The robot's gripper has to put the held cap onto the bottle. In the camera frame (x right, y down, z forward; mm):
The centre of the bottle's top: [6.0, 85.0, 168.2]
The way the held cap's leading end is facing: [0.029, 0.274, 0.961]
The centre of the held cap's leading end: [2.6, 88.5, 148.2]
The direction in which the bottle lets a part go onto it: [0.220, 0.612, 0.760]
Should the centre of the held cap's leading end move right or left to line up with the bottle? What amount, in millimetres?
0.4 mm right
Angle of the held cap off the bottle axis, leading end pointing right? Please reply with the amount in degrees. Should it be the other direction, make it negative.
-10
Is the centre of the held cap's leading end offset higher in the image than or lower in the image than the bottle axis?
lower
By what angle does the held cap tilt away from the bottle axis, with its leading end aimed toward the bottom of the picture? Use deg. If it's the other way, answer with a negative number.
-23
